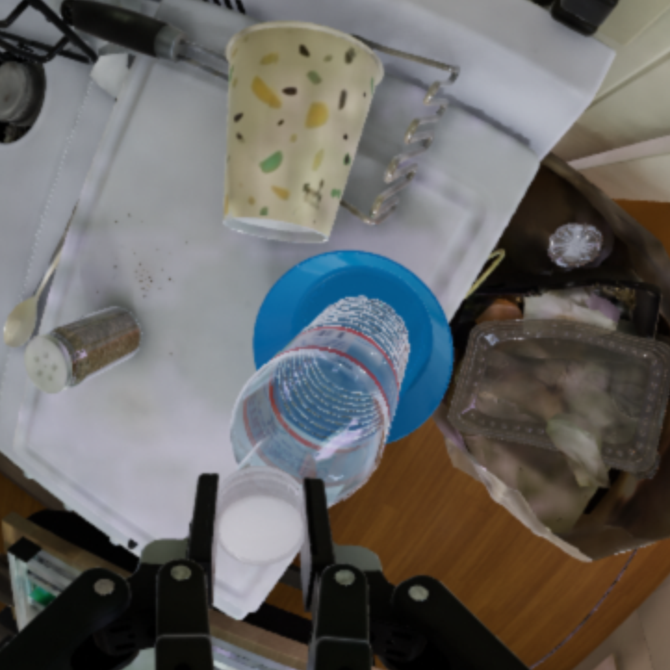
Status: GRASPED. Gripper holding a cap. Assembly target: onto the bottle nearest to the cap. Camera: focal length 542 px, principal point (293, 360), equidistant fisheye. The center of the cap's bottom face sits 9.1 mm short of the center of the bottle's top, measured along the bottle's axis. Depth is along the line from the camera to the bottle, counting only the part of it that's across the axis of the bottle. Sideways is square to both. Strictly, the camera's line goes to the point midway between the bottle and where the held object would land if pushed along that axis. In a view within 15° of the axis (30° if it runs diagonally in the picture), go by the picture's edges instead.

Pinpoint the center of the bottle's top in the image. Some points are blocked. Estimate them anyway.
(269, 488)
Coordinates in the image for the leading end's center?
(260, 504)
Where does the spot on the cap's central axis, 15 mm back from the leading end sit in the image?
(260, 533)
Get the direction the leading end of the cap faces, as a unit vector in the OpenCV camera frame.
[-0.07, -0.32, 0.95]
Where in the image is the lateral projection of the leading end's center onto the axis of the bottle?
(259, 502)
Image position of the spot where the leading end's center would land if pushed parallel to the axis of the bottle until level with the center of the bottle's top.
(269, 490)
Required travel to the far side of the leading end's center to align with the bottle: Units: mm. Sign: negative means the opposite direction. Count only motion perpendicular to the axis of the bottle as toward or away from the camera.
-0.6
